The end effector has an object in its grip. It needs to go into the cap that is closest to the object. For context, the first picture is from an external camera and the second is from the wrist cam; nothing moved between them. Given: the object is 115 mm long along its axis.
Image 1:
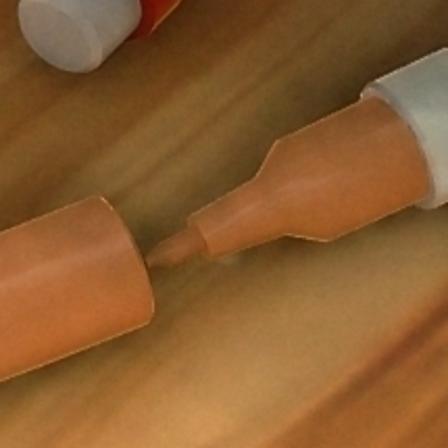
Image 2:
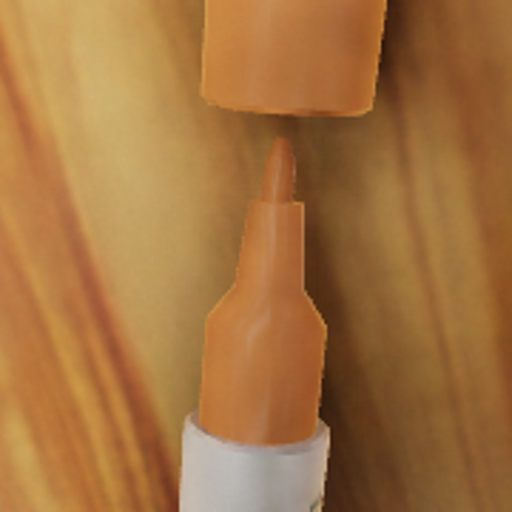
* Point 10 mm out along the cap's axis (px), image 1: (226, 217)
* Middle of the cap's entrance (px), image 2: (285, 107)
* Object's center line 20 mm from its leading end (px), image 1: (354, 167)
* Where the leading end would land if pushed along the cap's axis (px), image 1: (122, 272)
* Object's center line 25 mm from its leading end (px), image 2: (256, 432)

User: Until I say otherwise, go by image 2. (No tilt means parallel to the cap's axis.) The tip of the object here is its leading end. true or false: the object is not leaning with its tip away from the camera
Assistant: false

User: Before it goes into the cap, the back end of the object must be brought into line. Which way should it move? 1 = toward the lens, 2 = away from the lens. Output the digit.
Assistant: 2

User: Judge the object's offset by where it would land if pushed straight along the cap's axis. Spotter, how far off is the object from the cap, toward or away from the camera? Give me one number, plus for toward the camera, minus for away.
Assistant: -2.2 mm

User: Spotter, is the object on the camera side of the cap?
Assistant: No
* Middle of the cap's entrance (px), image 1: (122, 258)
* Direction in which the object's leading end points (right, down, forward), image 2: [0.06, -0.96, -0.27]
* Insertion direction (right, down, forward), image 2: [0.06, -0.93, -0.37]
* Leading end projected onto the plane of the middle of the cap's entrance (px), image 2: (285, 105)
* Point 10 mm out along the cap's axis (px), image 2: (273, 238)
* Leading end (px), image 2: (282, 137)
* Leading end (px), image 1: (147, 262)
